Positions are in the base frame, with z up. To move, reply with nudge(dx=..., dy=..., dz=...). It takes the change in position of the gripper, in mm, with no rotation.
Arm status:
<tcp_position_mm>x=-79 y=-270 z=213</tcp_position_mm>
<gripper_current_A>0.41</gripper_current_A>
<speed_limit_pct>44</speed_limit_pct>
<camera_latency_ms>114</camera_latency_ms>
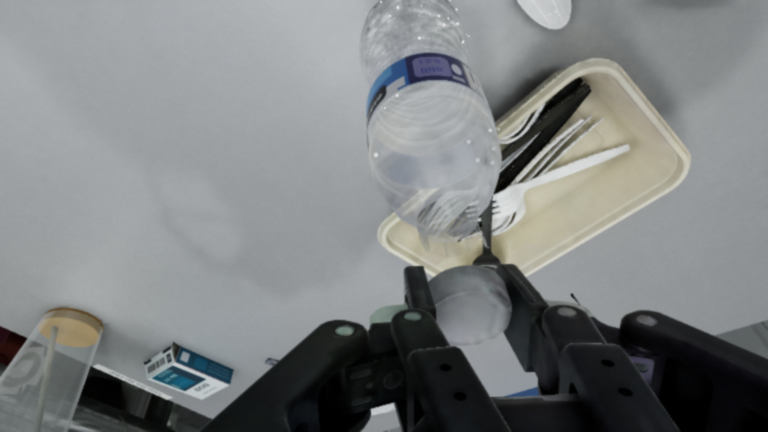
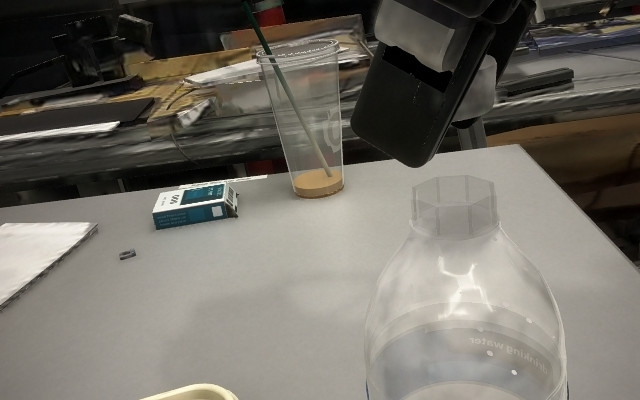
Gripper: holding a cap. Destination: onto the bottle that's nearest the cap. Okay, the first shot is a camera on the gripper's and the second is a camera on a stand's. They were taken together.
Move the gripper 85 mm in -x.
nudge(dx=-85, dy=0, dz=0)

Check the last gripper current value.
0.41 A

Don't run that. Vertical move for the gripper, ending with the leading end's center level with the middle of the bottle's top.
nudge(dx=0, dy=0, dz=-24)
